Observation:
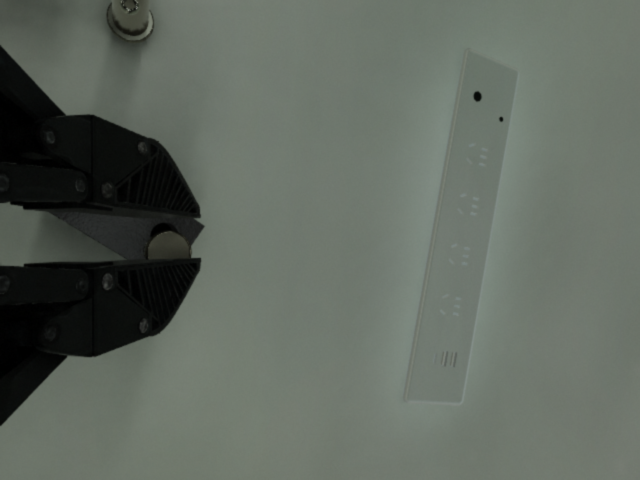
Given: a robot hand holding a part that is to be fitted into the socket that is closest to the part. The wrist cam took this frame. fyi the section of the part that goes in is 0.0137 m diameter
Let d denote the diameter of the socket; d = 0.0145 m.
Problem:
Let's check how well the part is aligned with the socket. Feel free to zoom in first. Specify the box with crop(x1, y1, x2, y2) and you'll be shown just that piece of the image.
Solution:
crop(110, 200, 210, 300)
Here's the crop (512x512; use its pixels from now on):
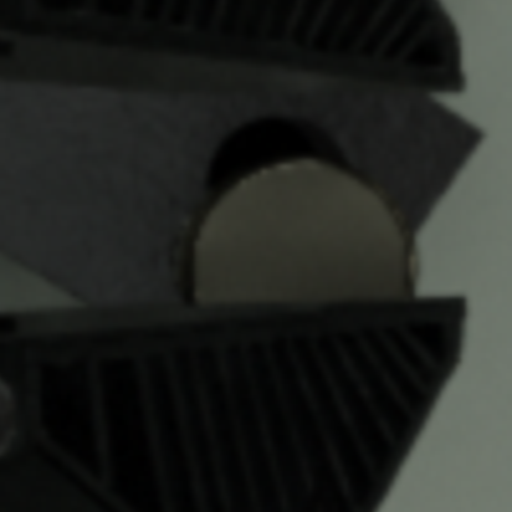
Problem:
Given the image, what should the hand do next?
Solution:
Tilt the part's rear end 3.3° down in the image, pivoting on its leading end. Move the part 4.3 mm right and 7.9 mm up in the image. Then push it straight in.
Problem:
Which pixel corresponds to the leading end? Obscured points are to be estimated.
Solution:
(239,262)
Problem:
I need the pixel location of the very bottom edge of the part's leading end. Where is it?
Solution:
(240,328)
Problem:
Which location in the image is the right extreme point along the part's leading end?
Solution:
(308,260)
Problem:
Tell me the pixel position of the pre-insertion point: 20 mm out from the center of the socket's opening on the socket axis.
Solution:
(294,191)
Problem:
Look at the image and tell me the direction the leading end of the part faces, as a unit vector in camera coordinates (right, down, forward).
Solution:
[-0.40, 0.02, 0.91]
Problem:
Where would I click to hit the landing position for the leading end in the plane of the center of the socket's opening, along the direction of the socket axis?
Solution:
(237,260)
